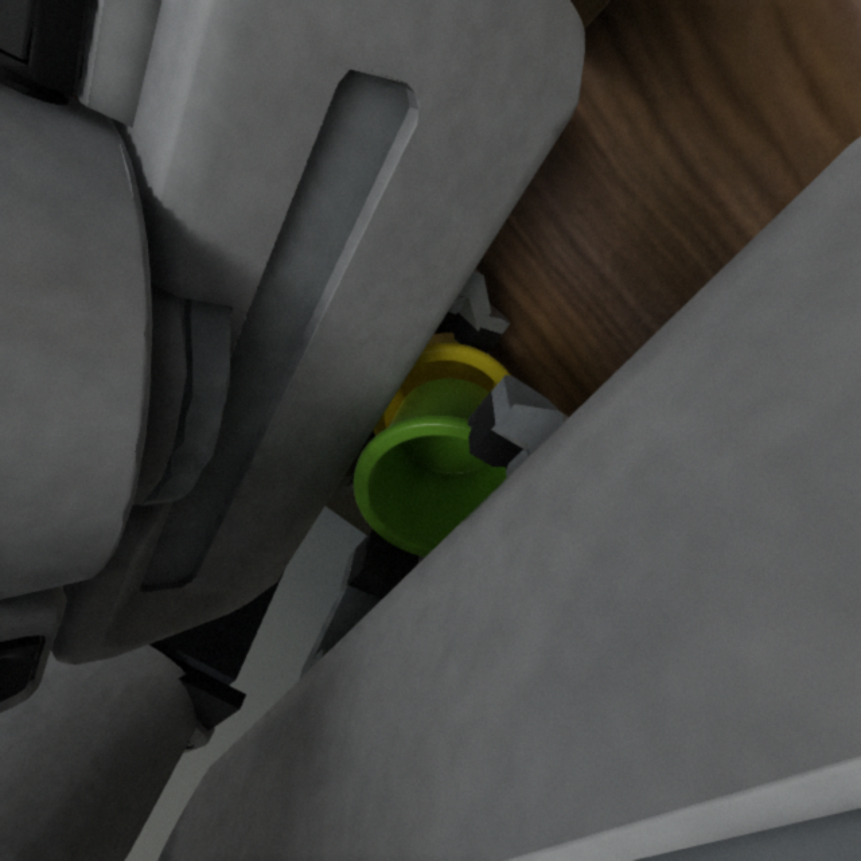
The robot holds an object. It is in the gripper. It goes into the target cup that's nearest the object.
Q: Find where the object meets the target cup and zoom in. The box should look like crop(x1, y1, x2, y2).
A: crop(340, 300, 610, 570)
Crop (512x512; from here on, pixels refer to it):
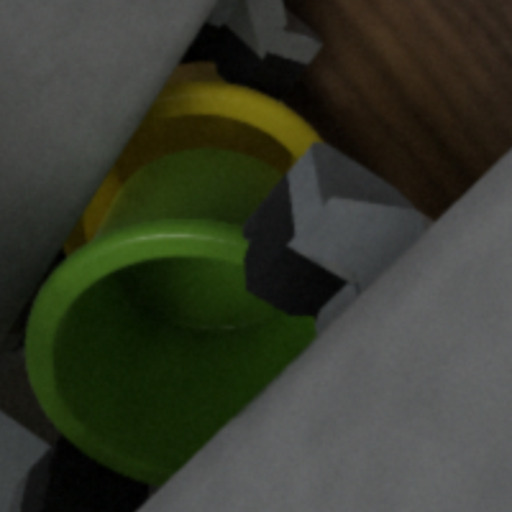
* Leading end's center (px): (209, 244)
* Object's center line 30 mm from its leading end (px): (196, 345)
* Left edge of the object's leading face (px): (104, 238)
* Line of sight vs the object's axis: 32°
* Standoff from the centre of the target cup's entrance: 5 mm
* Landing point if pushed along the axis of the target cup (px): (210, 231)
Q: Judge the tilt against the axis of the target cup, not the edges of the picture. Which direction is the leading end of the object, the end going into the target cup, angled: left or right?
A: right
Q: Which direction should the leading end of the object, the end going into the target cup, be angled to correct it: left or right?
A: left
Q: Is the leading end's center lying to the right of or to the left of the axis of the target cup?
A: Right
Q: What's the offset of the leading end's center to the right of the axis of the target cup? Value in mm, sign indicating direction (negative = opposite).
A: 2
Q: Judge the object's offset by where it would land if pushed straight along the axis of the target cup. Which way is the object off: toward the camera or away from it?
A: Away from the camera, 1 mm.
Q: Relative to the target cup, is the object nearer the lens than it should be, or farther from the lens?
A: Farther
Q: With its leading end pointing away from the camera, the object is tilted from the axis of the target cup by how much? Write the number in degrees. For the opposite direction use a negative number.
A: -2
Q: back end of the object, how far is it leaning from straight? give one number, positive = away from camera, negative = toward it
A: +2°
